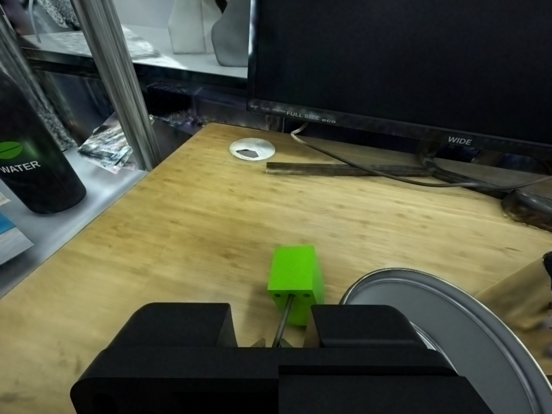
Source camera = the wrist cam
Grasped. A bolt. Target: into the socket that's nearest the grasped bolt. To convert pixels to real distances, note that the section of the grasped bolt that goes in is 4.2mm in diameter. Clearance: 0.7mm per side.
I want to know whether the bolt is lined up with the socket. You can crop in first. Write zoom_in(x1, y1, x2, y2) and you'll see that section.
zoom_in(230, 250, 330, 350)
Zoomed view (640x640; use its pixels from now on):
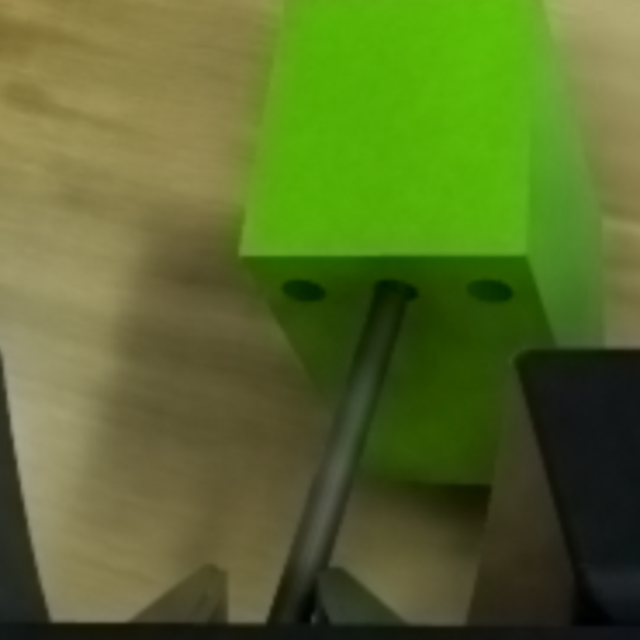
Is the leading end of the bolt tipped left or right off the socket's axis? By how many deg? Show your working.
Leading end at [391, 295]
30 mm back along its center line: [316, 535]
If it were straight, that would be at [365, 567]
The difference has a component of 51.6 px left
At about 9.64 px/mm, that's 51.6 / 9.64 = 5.4 mm
Its rear end leans asin(5.4 / 30) = 10° that way, so its leading end points right
=> 10 degrees right
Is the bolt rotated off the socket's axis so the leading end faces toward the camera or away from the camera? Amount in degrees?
9 degrees away
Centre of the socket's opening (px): [394, 291]
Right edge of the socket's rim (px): [418, 294]
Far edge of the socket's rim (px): [393, 302]
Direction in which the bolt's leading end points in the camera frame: [0.32, -0.51, 0.80]
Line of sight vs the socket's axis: 63 degrees
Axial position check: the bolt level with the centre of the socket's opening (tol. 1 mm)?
Yes
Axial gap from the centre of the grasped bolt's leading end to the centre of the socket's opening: 0.7 mm
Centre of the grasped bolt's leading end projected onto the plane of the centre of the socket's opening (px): [392, 289]
